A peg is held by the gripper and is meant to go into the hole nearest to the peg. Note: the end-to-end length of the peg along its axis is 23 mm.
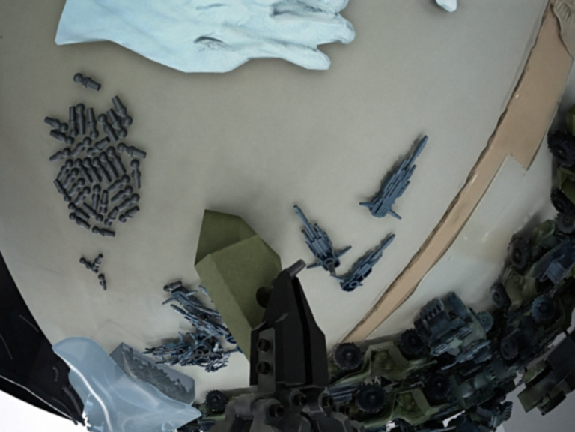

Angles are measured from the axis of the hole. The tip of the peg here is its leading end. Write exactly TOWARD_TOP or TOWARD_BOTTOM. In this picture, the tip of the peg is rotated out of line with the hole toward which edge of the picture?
TOWARD_BOTTOM
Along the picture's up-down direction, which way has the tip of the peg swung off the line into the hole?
Downward
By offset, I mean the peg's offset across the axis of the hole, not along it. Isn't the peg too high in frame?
Yes
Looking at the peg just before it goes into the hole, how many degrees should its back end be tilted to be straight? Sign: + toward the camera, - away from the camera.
+21°
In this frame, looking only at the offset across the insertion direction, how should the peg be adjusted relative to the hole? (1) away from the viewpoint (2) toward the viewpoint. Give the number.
2
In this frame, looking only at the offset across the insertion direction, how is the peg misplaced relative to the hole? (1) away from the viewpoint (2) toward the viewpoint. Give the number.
1
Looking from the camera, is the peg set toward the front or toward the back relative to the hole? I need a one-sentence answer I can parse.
It is set toward the back.
